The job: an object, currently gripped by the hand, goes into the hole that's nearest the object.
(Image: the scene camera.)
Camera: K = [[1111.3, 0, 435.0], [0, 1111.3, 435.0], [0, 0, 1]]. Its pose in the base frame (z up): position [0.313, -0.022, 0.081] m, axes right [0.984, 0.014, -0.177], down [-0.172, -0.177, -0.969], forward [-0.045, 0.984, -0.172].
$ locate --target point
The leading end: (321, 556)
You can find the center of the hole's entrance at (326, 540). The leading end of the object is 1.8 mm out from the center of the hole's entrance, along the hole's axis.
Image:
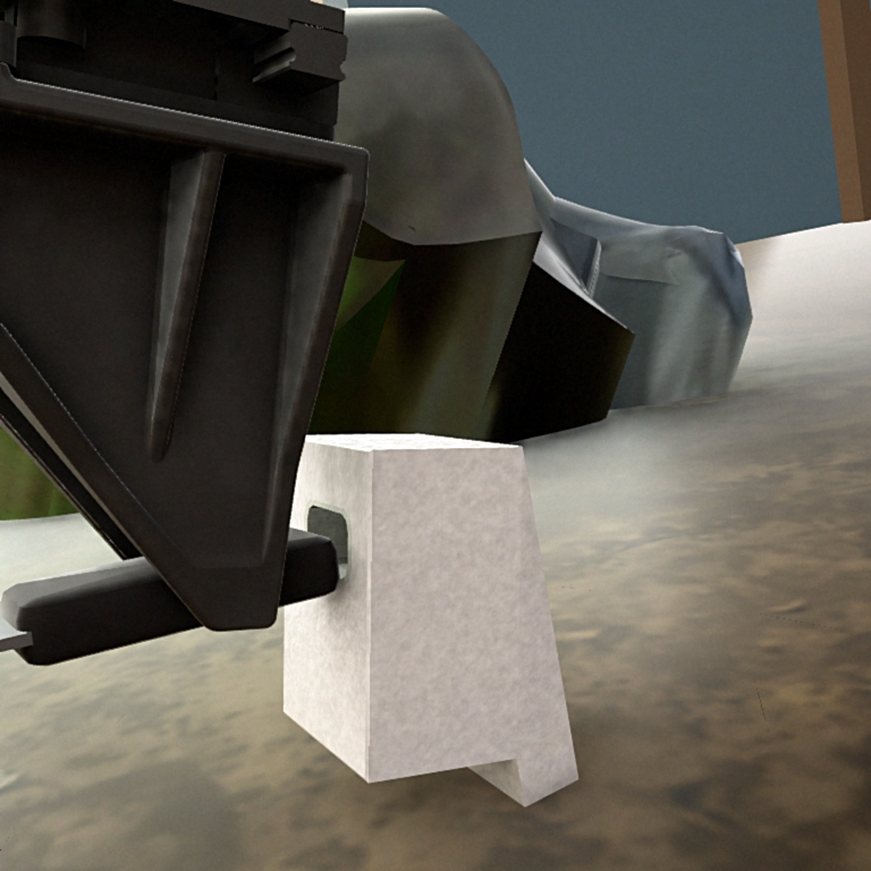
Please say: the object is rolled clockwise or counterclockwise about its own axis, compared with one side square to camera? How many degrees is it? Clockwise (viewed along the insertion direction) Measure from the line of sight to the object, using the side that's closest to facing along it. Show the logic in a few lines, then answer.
Across its leading end, its midline runs from (318, 531) to (323, 582)
Square to the camera, that would run from (315, 531) to (326, 582)
So it's rolled about 14° clockwise
=> clockwise, 14 deg
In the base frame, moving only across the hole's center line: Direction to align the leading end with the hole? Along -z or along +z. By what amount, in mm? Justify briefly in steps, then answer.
Move down in the image ≈ -2.9 mm, along [-0.11, -0.27, -0.96]
Move farther from the camera ≈ 1.4 mm, along [-0.50, 0.85, -0.18]
z: -2.9 × -0.96 + 1.4 × -0.18 = 2.5 mm
=> +z, 2.5 mm
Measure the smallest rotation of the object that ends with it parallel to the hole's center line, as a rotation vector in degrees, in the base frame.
[-5, 6, -6]
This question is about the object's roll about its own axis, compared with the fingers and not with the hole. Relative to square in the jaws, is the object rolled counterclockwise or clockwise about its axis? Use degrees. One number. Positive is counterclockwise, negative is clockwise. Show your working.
Across its leading end, its midline runs from (318, 531) to (323, 582)
Square in the fingers, that would run from (318, 531) to (323, 581)
So it's rolled about 1° counterclockwise
=> 1
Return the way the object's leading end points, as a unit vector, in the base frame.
[0.83, 0.56, -0.10]
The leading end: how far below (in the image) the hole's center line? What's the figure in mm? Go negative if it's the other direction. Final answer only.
2.9
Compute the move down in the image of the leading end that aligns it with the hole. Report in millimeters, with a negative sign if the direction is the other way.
-2.9
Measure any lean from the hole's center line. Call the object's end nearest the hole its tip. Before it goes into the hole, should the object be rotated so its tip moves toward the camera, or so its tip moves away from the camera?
It should be rotated so its tip moves toward the camera.
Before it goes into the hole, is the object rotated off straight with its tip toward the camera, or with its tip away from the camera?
It's rotated with its tip away from the camera.
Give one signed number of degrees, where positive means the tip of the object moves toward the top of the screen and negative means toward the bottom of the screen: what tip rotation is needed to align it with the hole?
-8
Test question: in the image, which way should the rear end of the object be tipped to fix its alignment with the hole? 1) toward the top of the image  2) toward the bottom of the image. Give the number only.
1
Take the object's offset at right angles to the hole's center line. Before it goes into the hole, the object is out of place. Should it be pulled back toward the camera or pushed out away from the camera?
Pushed out
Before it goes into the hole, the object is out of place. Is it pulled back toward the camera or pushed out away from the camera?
Pulled back
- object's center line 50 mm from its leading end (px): (47, 619)
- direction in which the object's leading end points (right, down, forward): [0.84, -0.15, 0.53]
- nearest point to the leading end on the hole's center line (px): (317, 541)
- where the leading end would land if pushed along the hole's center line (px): (330, 556)
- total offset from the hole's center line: 3.2 mm
